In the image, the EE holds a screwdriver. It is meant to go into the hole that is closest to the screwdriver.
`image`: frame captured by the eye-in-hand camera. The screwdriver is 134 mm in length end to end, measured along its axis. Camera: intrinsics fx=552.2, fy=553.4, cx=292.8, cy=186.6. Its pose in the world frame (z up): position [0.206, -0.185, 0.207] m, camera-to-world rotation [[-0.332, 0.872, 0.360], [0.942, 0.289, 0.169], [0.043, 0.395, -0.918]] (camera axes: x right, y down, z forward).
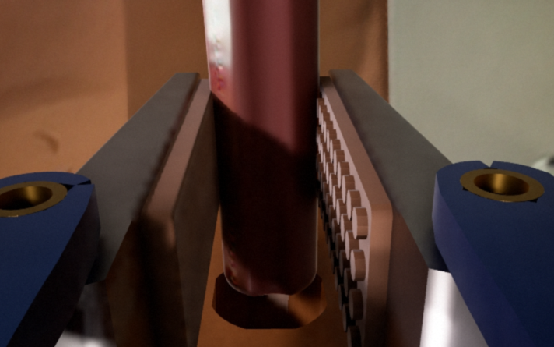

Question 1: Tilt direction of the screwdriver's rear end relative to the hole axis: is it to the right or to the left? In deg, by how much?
3.6° left
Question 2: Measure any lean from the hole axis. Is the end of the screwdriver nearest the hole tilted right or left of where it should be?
right
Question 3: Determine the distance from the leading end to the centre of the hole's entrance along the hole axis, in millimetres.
0.7
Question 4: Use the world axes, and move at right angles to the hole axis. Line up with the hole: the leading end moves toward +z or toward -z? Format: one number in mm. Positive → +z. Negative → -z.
5.4
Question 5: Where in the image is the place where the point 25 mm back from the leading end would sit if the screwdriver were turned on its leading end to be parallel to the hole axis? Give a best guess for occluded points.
(276, 153)
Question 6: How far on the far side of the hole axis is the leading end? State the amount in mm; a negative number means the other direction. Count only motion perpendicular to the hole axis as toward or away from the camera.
5.4
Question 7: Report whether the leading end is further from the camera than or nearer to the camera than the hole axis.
further
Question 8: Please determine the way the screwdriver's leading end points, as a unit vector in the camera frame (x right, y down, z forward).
[0.01, 0.92, 0.40]
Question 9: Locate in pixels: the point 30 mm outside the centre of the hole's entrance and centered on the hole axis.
(276, 140)
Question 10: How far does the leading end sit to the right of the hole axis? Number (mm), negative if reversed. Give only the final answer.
0.1
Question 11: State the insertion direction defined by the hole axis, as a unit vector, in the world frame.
[0.96, 0.28, 0.00]
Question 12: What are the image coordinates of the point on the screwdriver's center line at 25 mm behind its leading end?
(267, 153)
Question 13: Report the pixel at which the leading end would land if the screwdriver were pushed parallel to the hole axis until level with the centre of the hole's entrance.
(271, 276)
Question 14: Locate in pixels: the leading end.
(271, 273)
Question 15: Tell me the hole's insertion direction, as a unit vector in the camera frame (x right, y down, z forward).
[-0.05, 0.92, 0.39]
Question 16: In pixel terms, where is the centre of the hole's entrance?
(270, 292)
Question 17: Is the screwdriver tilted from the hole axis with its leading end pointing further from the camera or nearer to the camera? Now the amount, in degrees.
0.1° further
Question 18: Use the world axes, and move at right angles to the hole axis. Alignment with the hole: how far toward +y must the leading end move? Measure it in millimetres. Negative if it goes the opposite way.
-0.3
